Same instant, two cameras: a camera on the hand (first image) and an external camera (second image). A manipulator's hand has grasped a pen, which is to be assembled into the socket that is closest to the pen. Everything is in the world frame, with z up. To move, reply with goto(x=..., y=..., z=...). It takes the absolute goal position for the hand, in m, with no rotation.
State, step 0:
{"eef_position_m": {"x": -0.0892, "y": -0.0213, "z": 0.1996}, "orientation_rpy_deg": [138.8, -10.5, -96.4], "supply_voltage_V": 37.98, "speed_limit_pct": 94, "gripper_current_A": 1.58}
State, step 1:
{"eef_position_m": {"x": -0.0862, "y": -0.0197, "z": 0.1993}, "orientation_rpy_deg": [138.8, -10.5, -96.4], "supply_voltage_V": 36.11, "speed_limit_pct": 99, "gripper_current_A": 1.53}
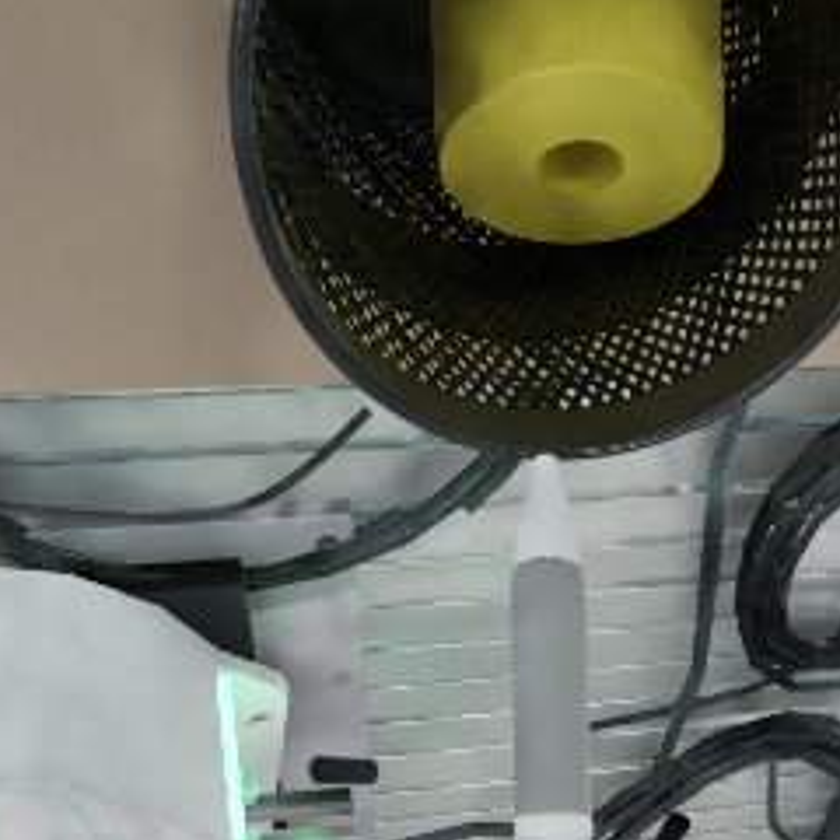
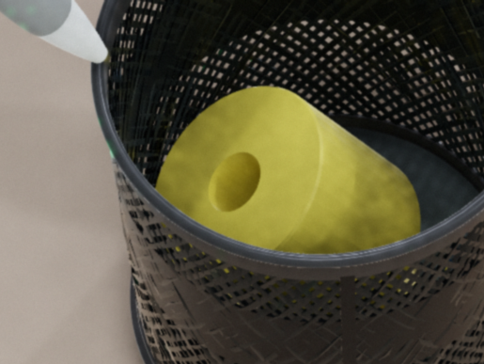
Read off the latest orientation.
[138.8, -10.5, -96.4]
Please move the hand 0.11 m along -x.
goto(x=-0.1962, y=-0.0197, z=0.1993)
